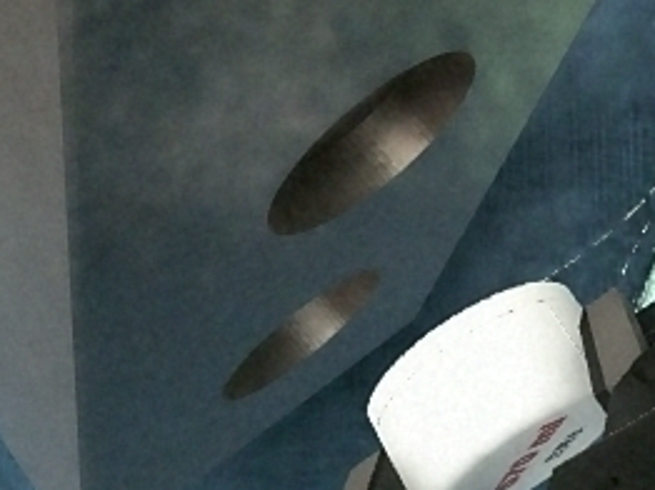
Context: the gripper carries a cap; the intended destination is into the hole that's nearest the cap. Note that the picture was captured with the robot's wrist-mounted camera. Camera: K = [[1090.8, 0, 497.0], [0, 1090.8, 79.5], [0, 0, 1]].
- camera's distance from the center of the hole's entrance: 15.4 cm

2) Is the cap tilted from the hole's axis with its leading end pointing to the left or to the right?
right

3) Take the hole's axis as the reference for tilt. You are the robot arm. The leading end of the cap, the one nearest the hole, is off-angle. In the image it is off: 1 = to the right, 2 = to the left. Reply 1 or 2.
1
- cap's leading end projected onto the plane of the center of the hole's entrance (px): (341, 199)
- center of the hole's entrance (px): (376, 145)
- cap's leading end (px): (470, 352)
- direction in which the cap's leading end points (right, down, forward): [-0.51, -0.69, 0.51]

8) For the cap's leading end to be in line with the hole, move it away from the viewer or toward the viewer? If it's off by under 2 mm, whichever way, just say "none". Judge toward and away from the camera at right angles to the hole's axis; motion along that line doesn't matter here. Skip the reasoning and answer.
toward
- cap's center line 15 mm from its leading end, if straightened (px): (541, 438)
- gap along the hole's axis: 29.1 mm

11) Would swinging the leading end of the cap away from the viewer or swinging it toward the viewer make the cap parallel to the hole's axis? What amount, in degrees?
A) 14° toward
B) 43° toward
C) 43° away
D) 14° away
A

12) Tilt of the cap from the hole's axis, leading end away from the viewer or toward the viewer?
away
